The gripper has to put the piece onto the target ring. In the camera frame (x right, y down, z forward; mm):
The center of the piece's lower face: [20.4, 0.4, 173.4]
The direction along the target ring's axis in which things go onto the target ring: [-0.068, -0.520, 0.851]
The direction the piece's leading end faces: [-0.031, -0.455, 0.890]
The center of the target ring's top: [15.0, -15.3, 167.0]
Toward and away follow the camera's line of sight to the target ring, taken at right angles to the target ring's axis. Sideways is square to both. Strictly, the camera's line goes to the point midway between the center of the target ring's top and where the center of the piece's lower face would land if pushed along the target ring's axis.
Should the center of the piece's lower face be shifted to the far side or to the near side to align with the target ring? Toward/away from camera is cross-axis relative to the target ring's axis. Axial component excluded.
near side
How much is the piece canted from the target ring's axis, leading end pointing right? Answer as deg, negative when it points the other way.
+1
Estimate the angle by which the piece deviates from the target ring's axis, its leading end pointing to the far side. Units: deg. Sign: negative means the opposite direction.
+5
